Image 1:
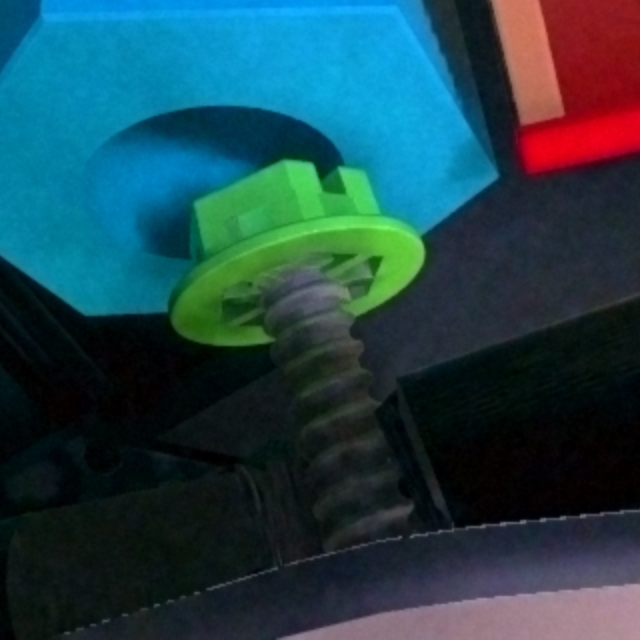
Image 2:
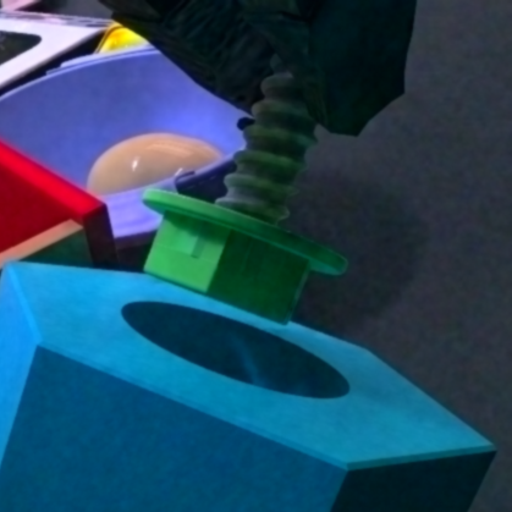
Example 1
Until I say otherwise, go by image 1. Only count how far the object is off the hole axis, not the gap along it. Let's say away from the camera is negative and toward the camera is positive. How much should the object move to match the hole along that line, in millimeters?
-1.3 mm
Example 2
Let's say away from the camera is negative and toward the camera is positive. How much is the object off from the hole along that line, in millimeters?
+1.3 mm
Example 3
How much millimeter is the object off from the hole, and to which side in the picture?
8.1 mm to the right
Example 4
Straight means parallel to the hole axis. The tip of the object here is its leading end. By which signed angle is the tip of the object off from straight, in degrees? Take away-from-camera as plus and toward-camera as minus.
-7.1°
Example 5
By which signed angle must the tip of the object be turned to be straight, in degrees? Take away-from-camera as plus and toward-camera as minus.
+7.1°
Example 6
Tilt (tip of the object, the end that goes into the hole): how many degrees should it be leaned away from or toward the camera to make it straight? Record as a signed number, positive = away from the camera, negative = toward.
7.1°
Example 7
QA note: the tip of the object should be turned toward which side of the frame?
Right
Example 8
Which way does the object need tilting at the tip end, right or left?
Right
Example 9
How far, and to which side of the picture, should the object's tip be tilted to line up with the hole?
9.6° to the right
